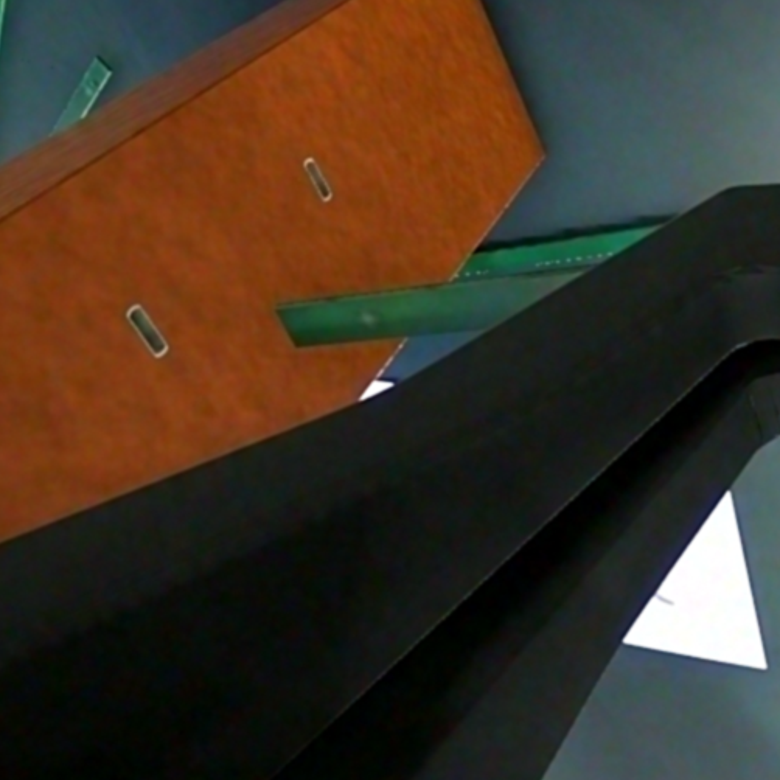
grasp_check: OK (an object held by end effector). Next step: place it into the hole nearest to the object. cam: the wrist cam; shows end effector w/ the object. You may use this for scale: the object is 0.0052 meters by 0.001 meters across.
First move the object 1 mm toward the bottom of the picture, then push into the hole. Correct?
Not yet. That move goes the wrong way. Tilt the object's rear end 9 deg toward the viewer, pivoting on its leading end. Move the object 1 mm toward the top of the picture. Then slide it straight in.
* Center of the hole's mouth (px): (147, 331)
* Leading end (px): (287, 325)
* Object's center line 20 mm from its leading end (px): (473, 305)
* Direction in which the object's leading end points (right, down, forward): [-0.90, 0.14, 0.40]
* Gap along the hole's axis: 23 mm
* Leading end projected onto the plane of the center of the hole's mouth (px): (146, 337)
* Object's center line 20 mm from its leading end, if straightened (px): (453, 312)
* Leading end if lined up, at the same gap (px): (288, 319)
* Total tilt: 10 deg
